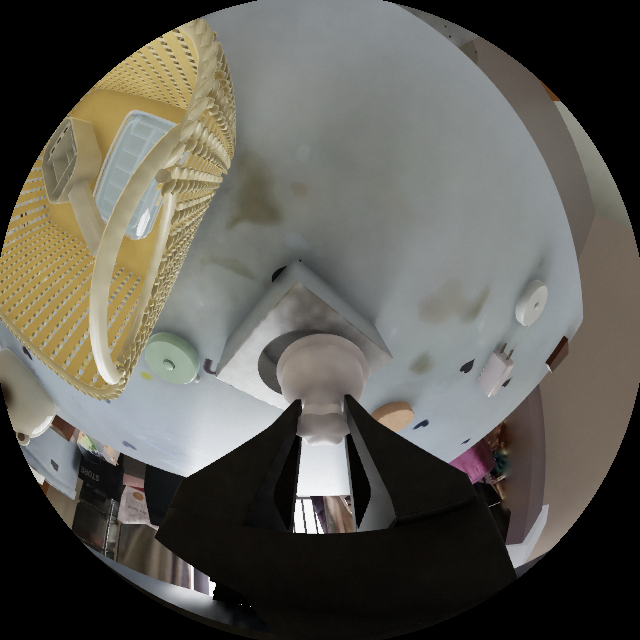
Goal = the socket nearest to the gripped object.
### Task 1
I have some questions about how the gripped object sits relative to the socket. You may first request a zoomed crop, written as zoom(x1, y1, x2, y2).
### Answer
zoom(220, 250, 450, 480)
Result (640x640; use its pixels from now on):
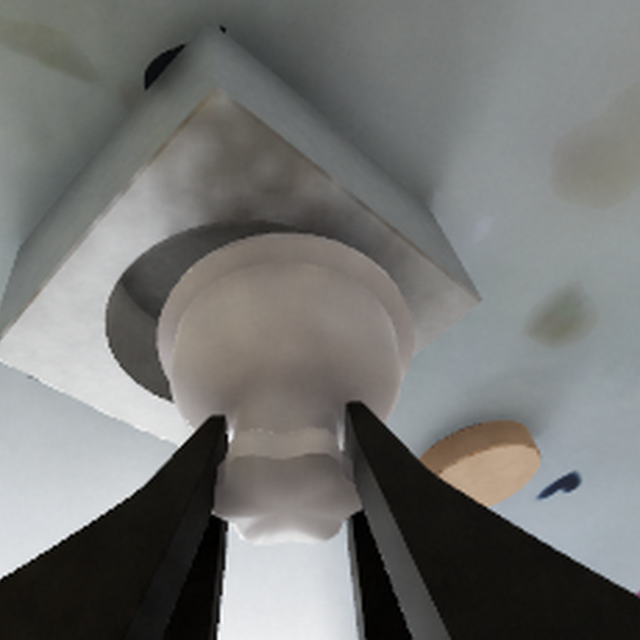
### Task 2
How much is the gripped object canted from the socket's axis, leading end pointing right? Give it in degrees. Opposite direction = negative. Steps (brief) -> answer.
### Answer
Leading end at (285, 342)
30 mm back along its center line: (286, 448)
If it were straight, that would be at (309, 461)
The difference has a component of 21.8 px left
At about 5.8 px/mm, that's 21.8 / 5.8 = 3.8 mm
Its back end leans asin(3.8 / 30) = 7° that way, so its leading end points right
Answer: 7
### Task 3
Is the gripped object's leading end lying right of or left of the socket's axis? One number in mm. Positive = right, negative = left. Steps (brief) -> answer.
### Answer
Leading end at (285, 342), socket at (238, 329)
Gap along the axis ≈ 5.8 mm
Pushed straight in, it lands at (281, 323)
Its miss has a component of 44.0 px right
Scale that way ≈ 4.65 px/mm
Offset = 44.0 / 4.65 = 9.5 mm
Answer: 9.5
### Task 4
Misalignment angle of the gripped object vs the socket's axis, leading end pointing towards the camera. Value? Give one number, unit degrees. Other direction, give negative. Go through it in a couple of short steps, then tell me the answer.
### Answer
Leading end at (285, 342)
30 mm back along its center line: (286, 448)
If it were straight, that would be at (309, 461)
The difference has a component of 14.1 px towards the camera
At about 3.1 px/mm, that's 14.1 / 3.1 = 4.5 mm
Its back end leans asin(4.5 / 30) = 9° that way, so its leading end points away from the camera
Answer: -9
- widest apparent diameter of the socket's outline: 265 px
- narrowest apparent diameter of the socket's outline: 190 px
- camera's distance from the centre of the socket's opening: 13.5 cm
